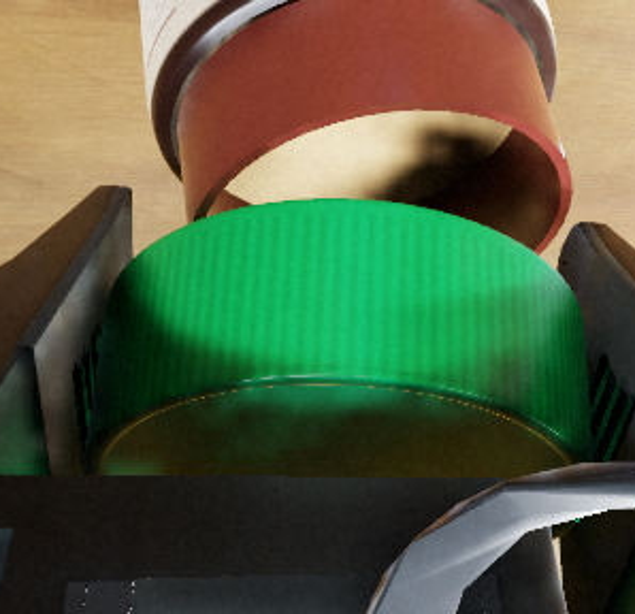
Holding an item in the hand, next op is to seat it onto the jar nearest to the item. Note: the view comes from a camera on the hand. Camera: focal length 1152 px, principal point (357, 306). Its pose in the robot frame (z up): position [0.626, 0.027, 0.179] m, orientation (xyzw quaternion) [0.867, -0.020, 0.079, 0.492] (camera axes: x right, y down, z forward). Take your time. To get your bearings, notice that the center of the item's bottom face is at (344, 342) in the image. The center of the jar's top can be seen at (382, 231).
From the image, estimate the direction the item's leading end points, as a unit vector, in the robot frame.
[0.19, -0.02, -0.98]
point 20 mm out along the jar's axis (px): (405, 344)
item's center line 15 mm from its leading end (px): (340, 437)

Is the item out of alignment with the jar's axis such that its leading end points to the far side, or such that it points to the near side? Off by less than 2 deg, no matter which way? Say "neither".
far side

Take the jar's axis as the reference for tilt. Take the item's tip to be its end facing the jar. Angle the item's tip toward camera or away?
toward
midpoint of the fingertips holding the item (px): (347, 251)

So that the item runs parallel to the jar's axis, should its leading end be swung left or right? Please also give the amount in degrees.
10 deg left

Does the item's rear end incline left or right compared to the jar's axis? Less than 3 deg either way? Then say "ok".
left

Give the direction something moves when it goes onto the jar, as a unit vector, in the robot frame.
[0.00, 0.00, -1.00]
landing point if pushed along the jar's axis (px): (325, 235)

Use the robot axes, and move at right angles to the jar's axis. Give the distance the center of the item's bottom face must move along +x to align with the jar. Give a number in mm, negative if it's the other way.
9

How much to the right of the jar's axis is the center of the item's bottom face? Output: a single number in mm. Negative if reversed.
-9
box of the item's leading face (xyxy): [106, 197, 583, 445]
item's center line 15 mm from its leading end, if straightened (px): (360, 437)
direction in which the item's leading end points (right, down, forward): [0.03, -0.84, 0.54]

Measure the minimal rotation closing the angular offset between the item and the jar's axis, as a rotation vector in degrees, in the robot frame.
[1, 11, 0]
